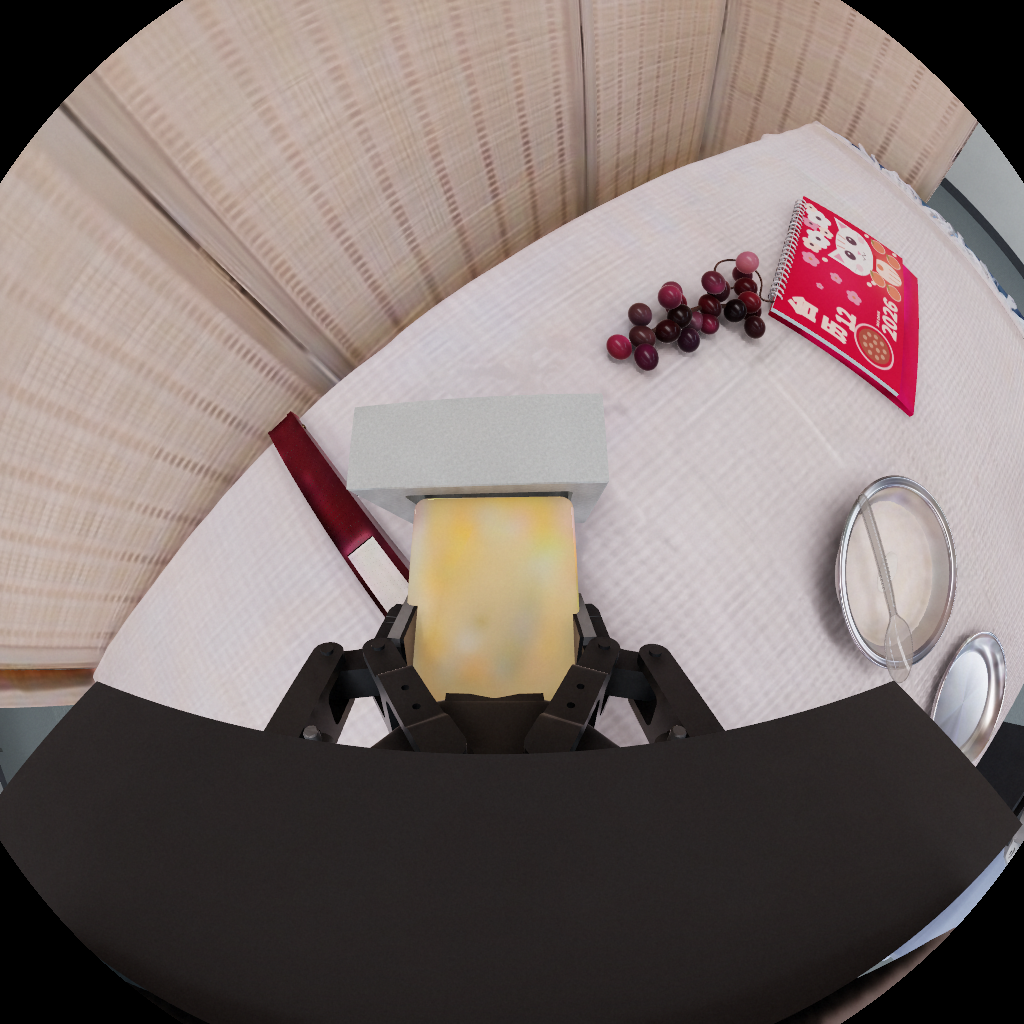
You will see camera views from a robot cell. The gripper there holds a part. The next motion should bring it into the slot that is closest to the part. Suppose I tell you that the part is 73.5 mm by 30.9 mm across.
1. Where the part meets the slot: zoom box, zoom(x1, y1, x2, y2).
zoom(300, 430, 630, 760)
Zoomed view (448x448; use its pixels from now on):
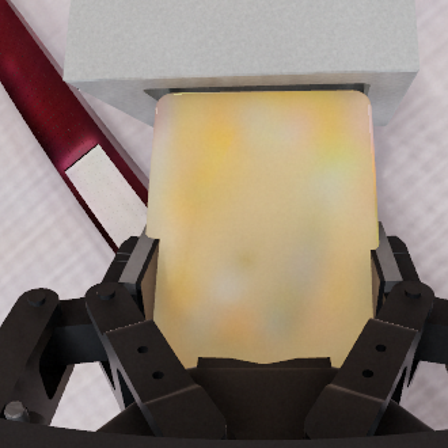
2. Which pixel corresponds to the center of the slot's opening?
(259,96)
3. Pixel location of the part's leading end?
(264,107)
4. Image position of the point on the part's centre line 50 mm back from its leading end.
(263,245)
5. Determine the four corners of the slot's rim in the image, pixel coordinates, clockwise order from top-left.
(140,89), (371,82), (365,104), (168,108)
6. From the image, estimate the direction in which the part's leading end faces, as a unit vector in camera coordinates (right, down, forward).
[0.00, -0.92, 0.39]
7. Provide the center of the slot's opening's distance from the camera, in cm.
20.5 cm
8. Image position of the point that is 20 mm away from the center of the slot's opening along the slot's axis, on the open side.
(259,152)
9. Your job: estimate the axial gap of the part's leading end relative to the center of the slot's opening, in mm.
3.6 mm
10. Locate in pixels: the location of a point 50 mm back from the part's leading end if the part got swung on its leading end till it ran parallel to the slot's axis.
(265,247)
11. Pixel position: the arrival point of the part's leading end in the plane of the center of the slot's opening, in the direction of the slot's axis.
(264,97)
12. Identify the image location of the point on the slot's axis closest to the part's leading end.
(259,106)
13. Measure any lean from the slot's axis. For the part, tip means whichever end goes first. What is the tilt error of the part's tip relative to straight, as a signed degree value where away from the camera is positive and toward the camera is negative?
+12°
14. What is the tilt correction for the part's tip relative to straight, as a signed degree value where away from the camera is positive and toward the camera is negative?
-12°
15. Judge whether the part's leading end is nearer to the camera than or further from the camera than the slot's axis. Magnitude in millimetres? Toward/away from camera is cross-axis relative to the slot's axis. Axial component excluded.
Can't tell exactly from this view: somewhere between 1.0 mm nearer and 9.0 mm further. I'd look again from closer, or from another side.
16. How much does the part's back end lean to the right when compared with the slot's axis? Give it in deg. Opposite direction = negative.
-1
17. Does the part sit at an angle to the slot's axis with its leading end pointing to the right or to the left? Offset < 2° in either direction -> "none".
none
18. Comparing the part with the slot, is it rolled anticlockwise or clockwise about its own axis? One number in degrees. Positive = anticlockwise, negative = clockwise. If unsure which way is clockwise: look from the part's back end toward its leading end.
-3
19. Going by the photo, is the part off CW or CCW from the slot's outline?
It's off 3° CW.
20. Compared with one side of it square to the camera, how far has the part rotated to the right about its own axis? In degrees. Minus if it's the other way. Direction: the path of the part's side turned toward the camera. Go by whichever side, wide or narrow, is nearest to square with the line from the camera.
-4
